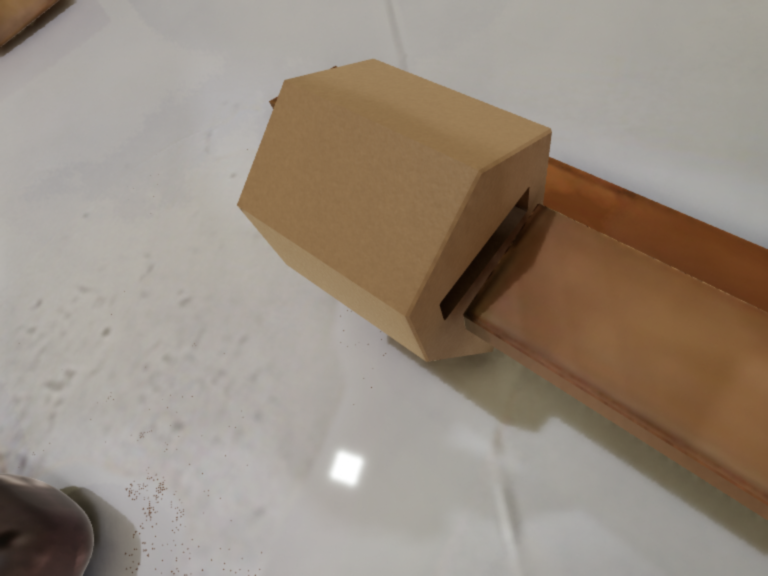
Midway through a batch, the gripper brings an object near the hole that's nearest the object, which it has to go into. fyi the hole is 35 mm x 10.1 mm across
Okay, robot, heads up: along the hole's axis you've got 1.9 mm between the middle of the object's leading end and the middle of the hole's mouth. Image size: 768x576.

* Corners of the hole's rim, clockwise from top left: (529, 185), (527, 210), (444, 321), (439, 304)
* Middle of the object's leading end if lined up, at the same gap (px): (493, 257)
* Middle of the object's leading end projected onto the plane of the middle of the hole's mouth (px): (492, 260)
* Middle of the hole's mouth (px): (486, 254)
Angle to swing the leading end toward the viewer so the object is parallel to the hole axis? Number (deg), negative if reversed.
-1.4
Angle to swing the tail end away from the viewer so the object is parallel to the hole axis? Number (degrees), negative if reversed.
-1.4
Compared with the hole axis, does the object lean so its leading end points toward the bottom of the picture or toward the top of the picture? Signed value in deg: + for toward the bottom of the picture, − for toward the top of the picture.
-0.1
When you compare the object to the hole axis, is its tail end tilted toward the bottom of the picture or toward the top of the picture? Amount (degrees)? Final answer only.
0.1° down
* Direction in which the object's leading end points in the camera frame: [-0.77, -0.49, 0.40]
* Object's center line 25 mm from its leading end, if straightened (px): (598, 317)
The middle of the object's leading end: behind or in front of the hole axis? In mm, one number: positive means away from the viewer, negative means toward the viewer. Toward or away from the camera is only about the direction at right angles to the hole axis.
6.6
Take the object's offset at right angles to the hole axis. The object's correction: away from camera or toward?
Toward the camera.
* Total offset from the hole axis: 6.7 mm
